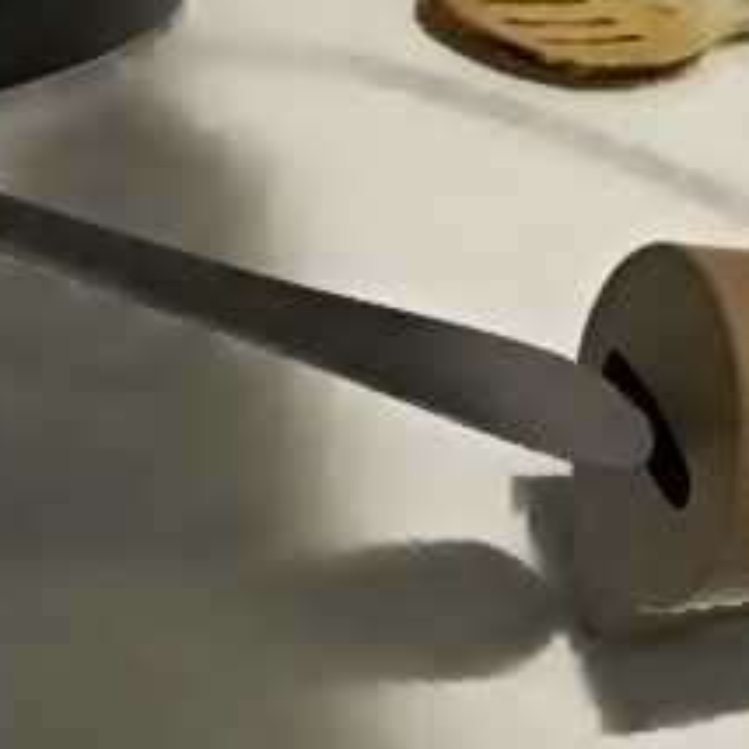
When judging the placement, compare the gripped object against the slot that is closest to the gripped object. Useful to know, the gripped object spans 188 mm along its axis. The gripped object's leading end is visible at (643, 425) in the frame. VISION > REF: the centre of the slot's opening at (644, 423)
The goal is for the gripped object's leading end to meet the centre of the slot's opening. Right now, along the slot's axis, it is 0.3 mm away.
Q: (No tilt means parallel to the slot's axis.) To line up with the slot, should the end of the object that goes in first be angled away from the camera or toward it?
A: toward
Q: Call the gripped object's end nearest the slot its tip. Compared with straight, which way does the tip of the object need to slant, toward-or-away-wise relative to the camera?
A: Toward the camera
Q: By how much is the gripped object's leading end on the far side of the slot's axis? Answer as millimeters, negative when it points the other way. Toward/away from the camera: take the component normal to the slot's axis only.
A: 0
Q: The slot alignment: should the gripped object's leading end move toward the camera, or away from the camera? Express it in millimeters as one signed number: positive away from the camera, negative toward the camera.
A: 0
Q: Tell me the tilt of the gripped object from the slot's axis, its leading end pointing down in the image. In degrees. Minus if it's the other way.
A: 13
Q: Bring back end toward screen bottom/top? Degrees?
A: Toward screen bottom, 13°
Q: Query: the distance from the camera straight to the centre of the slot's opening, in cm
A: 14.2 cm
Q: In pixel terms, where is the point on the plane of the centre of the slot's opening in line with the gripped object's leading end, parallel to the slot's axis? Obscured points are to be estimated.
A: (645, 425)
